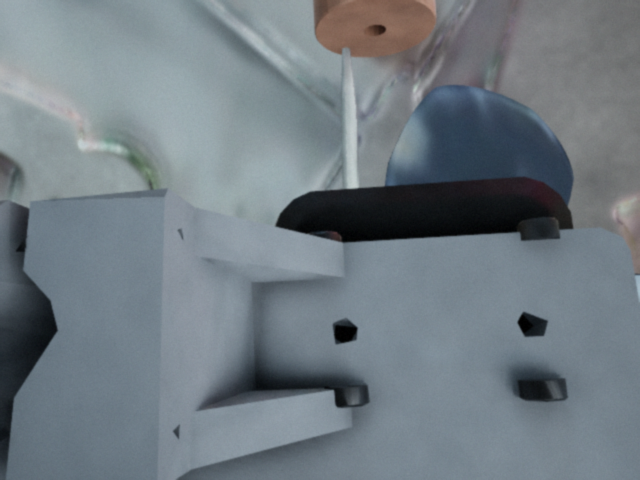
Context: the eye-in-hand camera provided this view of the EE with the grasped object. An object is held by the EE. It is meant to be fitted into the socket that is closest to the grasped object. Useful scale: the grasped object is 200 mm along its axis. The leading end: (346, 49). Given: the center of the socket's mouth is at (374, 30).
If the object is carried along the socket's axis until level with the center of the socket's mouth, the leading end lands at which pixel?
(345, 40)
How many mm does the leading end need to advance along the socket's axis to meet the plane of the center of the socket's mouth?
3.1 mm
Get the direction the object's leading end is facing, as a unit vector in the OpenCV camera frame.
[-0.03, -1.00, 0.02]
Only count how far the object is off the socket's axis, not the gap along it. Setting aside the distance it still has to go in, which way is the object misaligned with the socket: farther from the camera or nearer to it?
Farther
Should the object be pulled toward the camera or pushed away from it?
pulled
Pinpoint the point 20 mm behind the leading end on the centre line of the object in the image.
(348, 105)
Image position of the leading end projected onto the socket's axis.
(375, 39)
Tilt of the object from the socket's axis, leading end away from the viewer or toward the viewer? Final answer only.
toward
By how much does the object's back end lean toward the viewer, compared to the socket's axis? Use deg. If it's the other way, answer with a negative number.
-4.2
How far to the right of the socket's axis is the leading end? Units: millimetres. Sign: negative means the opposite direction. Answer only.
-10.2
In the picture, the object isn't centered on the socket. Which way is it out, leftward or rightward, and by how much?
Leftward, 10.2 mm
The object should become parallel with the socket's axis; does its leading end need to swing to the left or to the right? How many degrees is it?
left, 1.1°
